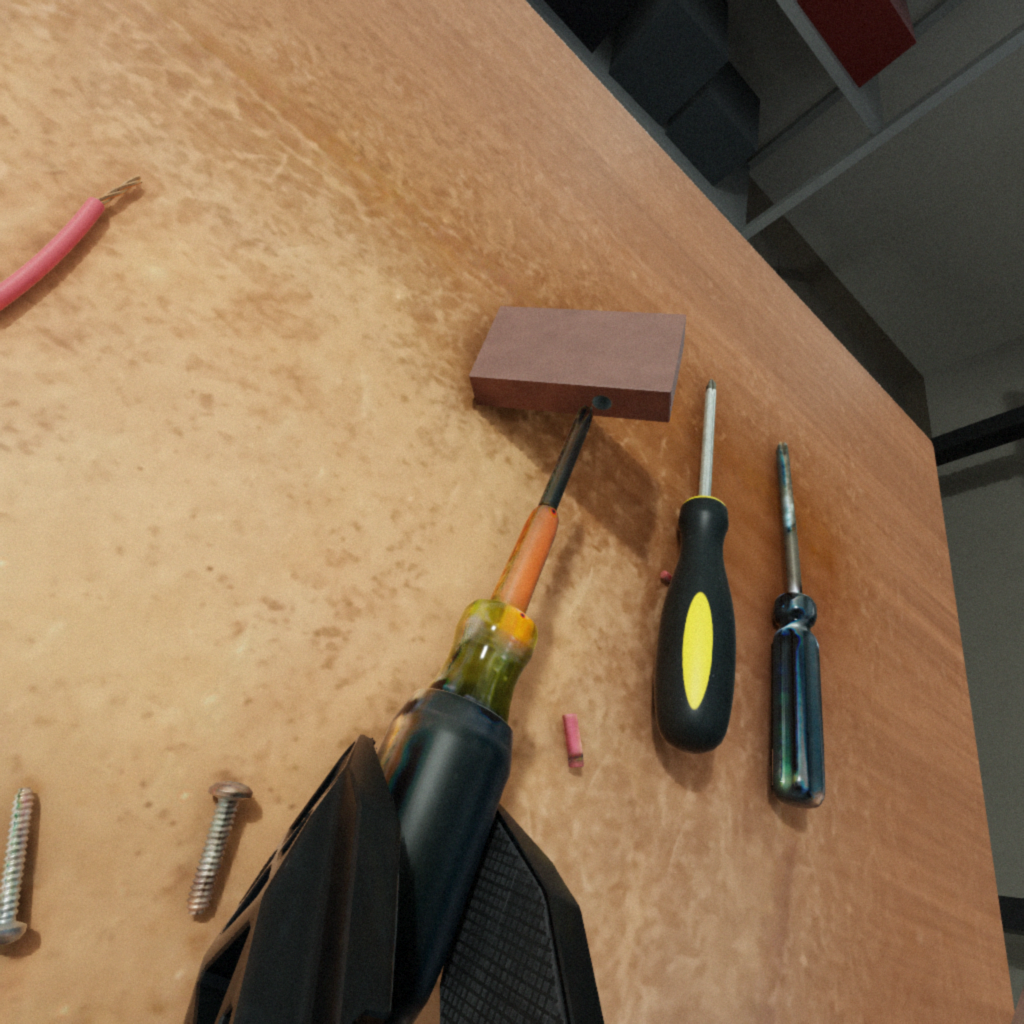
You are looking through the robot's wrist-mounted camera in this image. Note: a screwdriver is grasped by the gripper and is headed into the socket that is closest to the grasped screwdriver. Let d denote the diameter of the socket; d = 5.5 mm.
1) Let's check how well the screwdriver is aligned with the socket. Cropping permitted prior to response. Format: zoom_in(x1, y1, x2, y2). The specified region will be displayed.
zoom_in(510, 350, 680, 520)
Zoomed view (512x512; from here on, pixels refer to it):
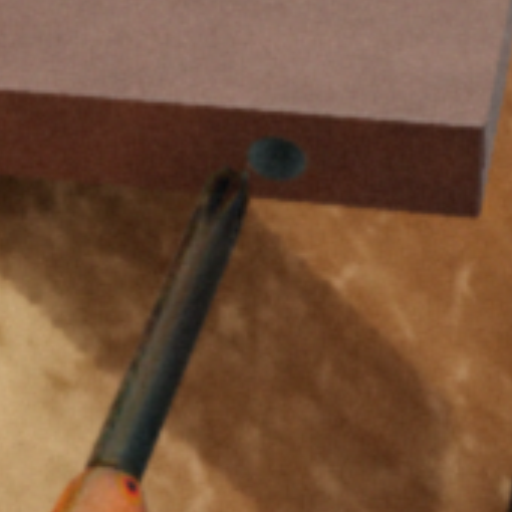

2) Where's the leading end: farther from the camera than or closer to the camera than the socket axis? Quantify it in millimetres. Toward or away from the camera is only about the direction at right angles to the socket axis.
Closer, 3.0 mm

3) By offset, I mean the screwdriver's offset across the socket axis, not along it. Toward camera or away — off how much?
3.0 mm toward the camera.

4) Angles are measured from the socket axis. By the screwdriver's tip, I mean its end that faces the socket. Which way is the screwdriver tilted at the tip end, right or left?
Right

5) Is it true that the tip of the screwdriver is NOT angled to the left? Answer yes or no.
yes
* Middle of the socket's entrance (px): (276, 159)
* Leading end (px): (235, 175)
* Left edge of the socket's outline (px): (249, 151)
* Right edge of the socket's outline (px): (304, 166)
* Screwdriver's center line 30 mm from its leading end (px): (134, 417)
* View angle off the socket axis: 46°
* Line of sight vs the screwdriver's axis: 47°
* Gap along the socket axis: 6.3 mm
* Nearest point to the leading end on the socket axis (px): (263, 206)
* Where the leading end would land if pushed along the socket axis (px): (249, 128)
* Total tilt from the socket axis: 5°
